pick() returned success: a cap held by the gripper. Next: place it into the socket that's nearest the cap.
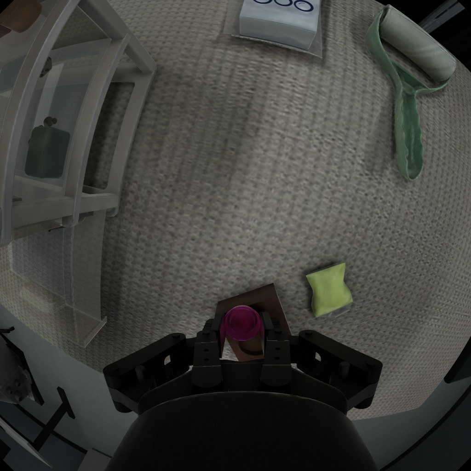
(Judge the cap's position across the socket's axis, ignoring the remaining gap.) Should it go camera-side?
No.
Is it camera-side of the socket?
Yes.
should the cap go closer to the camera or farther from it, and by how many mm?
farther from the camera, 31 mm
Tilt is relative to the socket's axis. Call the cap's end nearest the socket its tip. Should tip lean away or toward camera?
toward
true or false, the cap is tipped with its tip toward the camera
false
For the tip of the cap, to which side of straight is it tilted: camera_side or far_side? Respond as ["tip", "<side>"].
["tip", "far_side"]
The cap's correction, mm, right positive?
11 mm
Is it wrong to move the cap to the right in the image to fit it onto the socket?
No
